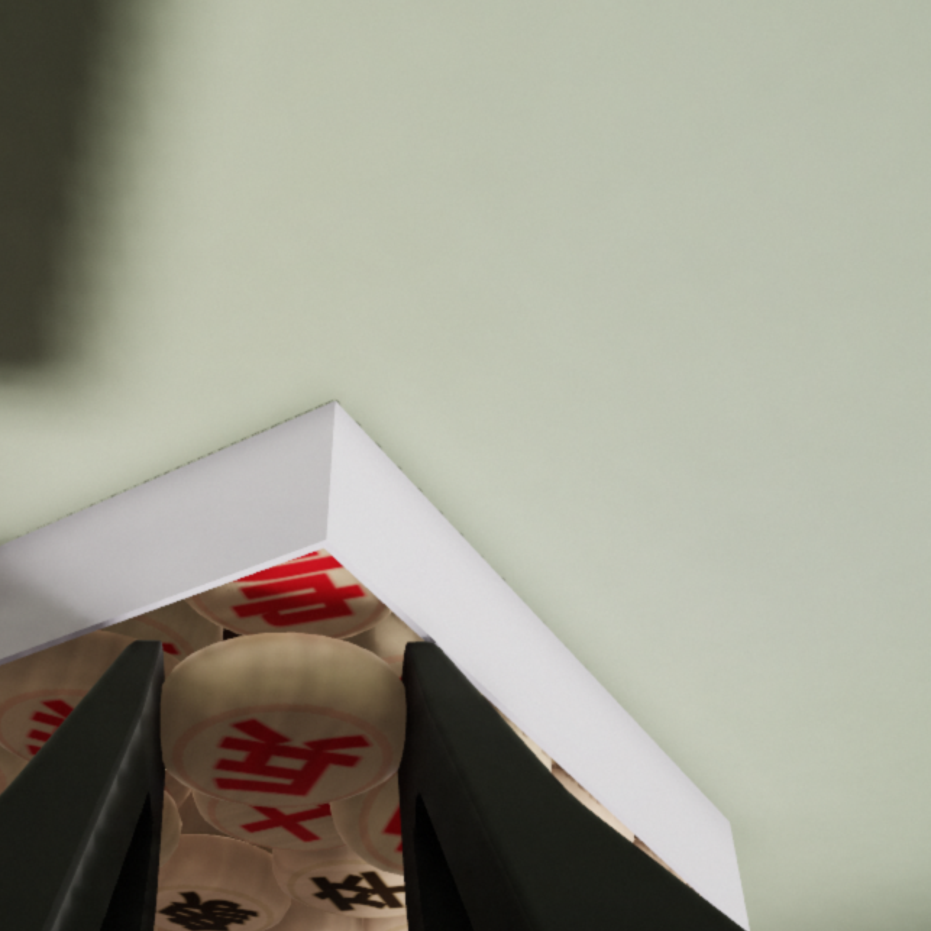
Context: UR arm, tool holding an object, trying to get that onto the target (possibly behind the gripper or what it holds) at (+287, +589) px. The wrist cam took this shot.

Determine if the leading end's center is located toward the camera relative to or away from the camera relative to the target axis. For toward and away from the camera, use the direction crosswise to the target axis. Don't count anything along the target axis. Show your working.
Leading end at [282, 689], target at [287, 589]
Gap along the axis ≈ 9.7 mm
Pushed straight on, it lands at [289, 611]
Its miss has a component of 22.3 px away from the camera
Scale that way ≈ 5.17 px/mm
Offset = 22.3 / 5.17 = 4.3 mm
Final answer: Away

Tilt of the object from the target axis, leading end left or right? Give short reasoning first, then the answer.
Leading end at [282, 689]
10 mm back along its center line: [282, 779]
If it were straight, that would be at [275, 779]
The difference has a component of 7.7 px right
At about 10.16 px/mm, that's 7.7 / 10.16 = 0.8 mm
Its tail end leans asin(0.8 / 10) = 5° that way, so its leading end points left
Final answer: Left

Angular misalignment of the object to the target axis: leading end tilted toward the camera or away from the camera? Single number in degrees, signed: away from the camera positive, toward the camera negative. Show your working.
Leading end at [282, 689]
10 mm back along its center line: [282, 779]
If it were straight, that would be at [275, 779]
The difference has a component of 0.8 px toward the camera
At about 4.49 px/mm, that's 0.8 / 4.49 = 0.2 mm
Its tail end leans asin(0.2 / 10) = 1° that way, so its leading end points away from the camera
Final answer: 1

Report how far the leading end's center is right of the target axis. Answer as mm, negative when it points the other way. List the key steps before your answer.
Leading end at [282, 689], target at [287, 589]
Gap along the axis ≈ 9.7 mm
Pushed straight on, it lands at [289, 611]
Its miss has a component of 3.7 px right
Scale that way ≈ 9.24 px/mm
Offset = 3.7 / 9.24 = 0.4 mm
Final answer: 0.4

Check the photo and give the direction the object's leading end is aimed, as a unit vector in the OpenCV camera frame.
[-0.02, -0.74, 0.67]

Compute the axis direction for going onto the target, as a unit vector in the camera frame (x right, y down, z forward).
[0.06, -0.75, 0.66]

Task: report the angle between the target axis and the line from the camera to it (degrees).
56 degrees

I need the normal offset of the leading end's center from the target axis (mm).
4.3 mm
